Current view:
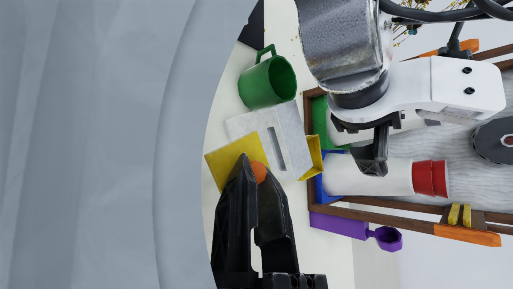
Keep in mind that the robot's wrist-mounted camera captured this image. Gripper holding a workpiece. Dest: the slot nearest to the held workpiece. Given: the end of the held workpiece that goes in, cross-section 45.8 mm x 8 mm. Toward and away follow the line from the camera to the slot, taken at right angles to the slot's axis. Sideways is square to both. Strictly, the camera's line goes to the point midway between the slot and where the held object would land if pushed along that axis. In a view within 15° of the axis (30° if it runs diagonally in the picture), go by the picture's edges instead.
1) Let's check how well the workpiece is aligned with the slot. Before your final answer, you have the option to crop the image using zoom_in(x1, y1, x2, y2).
zoom_in(190, 80, 340, 230)
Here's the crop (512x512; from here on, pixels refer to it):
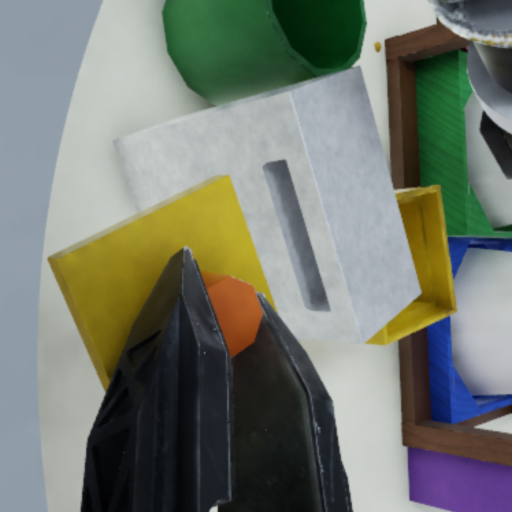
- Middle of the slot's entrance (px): x=296, y=238
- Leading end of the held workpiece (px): x=251, y=260
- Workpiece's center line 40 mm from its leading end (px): x=114, y=340
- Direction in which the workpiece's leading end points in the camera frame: [0.76, -0.41, 0.50]
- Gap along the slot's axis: 32 mm
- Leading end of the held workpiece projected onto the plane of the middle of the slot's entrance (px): x=325, y=215
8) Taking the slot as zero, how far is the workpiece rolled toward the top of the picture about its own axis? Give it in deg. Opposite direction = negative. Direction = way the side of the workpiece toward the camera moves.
-1
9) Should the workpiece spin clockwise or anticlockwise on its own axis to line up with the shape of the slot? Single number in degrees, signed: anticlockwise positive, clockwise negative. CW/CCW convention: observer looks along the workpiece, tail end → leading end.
1
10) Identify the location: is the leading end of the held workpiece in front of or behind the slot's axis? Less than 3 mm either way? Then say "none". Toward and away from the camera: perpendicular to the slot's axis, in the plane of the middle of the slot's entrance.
In front
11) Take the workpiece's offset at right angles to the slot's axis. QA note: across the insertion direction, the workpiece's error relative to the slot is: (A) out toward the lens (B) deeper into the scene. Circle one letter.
A
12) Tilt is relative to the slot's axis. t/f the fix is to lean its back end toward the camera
true
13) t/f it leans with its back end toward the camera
false
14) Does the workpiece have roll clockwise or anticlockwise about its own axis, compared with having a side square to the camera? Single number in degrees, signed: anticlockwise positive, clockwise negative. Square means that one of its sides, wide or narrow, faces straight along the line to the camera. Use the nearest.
-21
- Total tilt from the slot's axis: 11 deg
